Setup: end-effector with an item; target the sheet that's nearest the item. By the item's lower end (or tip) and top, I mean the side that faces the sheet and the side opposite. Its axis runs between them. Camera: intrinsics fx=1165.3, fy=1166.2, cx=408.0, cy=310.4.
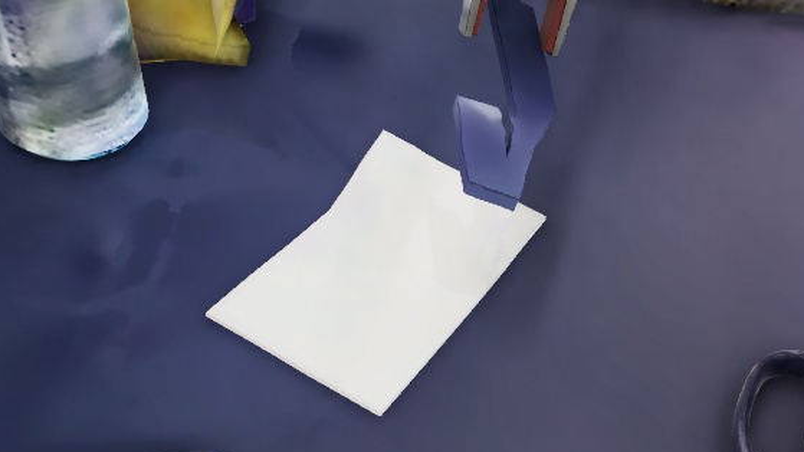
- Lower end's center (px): (506, 99)
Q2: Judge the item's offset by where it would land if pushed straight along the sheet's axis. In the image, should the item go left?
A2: Yes
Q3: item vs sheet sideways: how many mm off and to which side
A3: 50 mm, right
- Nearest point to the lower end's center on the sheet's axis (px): (390, 102)
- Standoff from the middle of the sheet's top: 90 mm
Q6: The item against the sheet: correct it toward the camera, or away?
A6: toward the camera
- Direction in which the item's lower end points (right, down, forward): [-0.27, 0.67, 0.70]
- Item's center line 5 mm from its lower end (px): (510, 89)
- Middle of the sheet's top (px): (384, 255)
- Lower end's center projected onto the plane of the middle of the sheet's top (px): (486, 251)
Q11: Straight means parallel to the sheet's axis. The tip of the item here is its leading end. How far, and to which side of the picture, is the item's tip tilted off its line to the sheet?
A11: 13° to the left
